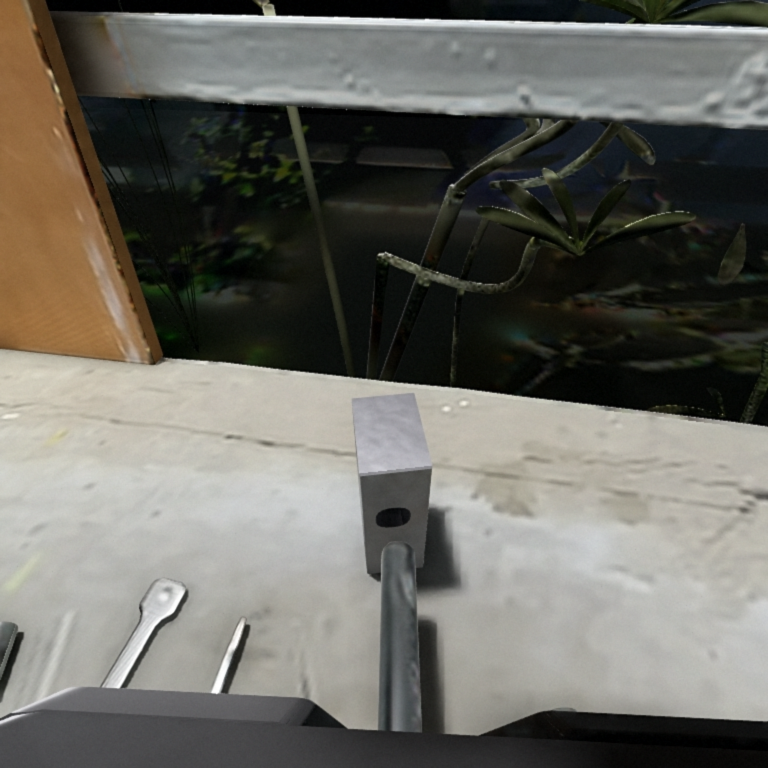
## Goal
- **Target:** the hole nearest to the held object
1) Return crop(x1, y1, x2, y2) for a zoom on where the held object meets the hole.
crop(280, 450, 490, 660)
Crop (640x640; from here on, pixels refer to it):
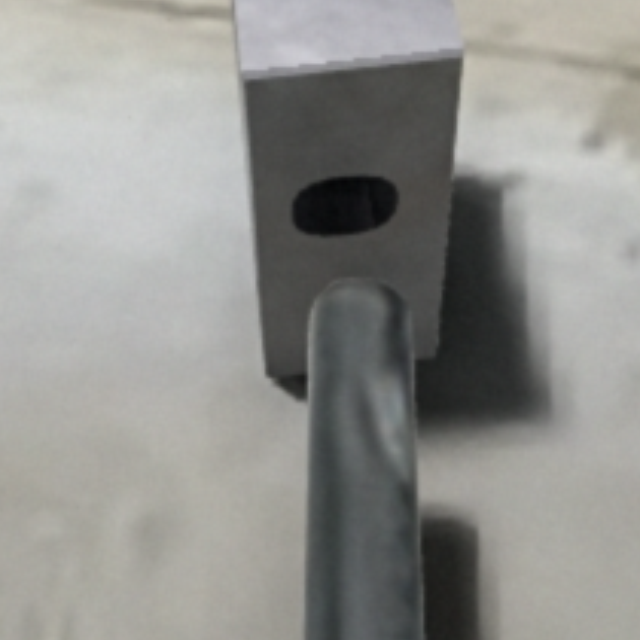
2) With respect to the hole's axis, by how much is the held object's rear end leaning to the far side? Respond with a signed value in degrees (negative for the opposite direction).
-6
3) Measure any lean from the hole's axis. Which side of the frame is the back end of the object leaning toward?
Left
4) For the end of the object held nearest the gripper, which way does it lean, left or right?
left
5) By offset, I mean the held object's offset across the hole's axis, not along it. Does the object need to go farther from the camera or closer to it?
Farther from the camera, by 0.8 mm.
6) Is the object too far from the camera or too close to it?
Too close to the camera, by 0.8 mm.
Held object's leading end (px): (360,296)
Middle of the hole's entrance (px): (344,206)
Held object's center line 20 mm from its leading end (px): (361,526)
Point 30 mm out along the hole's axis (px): (397,544)
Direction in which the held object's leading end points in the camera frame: [0.02, -0.61, 0.79]
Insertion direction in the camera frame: [-0.12, -0.67, 0.73]
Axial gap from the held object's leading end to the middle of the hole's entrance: 9.5 mm
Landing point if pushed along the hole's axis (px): (345,201)
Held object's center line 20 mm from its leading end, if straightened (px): (397,533)
